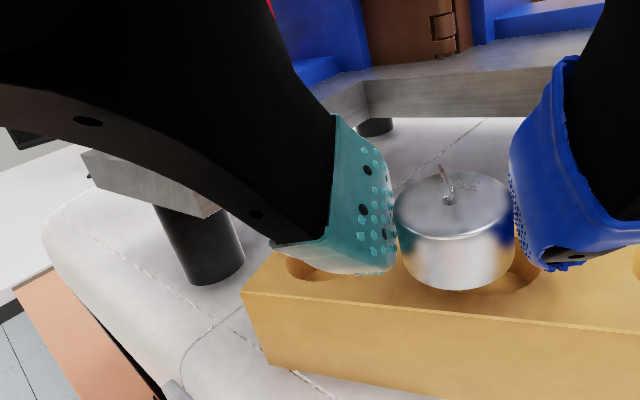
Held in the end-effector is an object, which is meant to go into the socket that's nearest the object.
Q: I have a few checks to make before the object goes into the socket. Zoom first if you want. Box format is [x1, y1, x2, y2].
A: [280, 70, 610, 400]
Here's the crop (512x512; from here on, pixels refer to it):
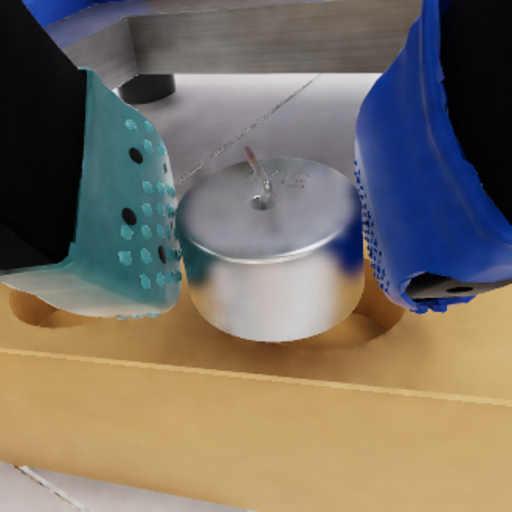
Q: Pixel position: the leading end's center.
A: (273, 283)
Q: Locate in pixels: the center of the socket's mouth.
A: (315, 295)
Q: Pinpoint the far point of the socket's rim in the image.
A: (308, 251)
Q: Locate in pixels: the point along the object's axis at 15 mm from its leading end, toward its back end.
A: (263, 201)
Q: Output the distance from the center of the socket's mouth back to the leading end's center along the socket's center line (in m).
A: 0.0067
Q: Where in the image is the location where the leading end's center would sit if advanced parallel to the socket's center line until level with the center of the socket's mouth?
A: (278, 319)
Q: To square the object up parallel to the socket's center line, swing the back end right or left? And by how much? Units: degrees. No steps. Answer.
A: 0.1° left
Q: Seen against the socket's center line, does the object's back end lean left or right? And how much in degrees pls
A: 0.1° right
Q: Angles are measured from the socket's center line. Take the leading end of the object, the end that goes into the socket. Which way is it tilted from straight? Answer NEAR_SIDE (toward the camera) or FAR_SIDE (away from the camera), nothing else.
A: FAR_SIDE
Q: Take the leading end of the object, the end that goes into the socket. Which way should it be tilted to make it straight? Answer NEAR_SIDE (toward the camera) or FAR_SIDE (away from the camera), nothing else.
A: NEAR_SIDE
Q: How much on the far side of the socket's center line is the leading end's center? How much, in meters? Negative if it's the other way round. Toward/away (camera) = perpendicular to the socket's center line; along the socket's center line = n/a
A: -0.0056
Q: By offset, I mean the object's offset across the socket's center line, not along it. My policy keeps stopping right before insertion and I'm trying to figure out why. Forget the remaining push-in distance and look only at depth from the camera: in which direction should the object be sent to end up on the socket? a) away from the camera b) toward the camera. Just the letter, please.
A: a
